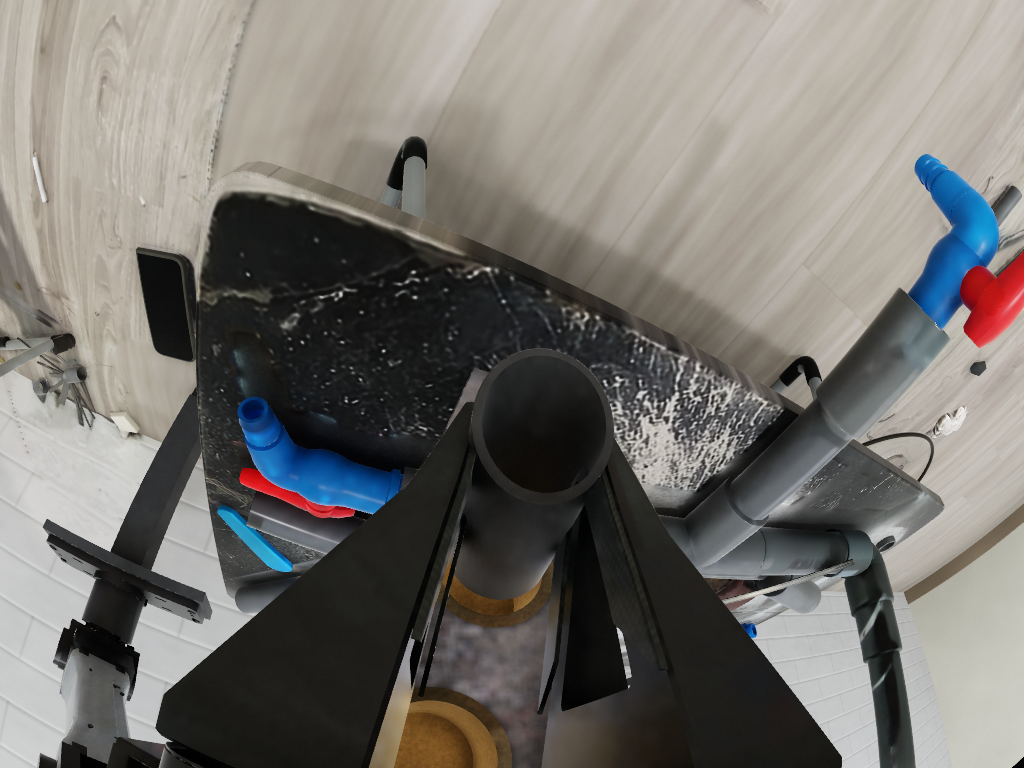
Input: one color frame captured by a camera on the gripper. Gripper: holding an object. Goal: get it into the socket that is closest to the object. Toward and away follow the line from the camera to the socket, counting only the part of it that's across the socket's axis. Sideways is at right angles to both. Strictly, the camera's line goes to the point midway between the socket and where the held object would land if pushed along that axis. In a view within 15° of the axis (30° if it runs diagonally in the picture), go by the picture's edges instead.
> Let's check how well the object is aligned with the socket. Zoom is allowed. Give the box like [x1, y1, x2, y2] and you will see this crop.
[360, 340, 700, 680]
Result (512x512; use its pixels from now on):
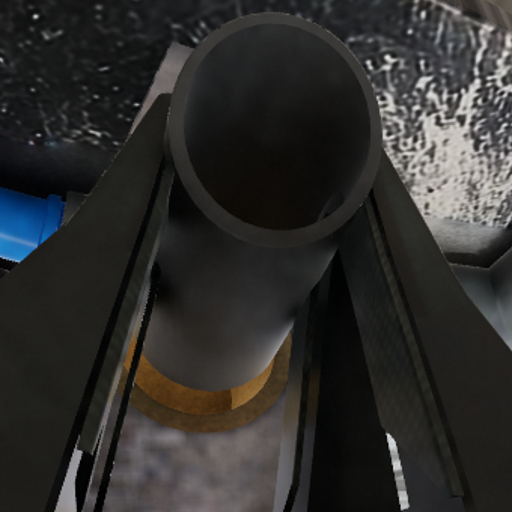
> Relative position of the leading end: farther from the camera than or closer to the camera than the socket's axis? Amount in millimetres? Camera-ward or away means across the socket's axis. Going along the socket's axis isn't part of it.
1.8 mm farther
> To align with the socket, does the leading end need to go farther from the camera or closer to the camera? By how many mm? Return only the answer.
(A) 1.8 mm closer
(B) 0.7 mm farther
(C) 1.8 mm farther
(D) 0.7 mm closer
A
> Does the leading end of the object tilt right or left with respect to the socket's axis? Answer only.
Right
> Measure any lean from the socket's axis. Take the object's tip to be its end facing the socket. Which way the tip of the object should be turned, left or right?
It should be turned to the left.
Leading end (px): (206, 323)
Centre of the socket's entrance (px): (197, 339)
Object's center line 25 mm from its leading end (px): (234, 249)
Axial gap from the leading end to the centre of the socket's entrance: 3.9 mm
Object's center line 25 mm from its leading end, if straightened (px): (244, 253)
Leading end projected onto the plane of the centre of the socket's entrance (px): (202, 331)
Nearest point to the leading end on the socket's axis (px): (202, 330)
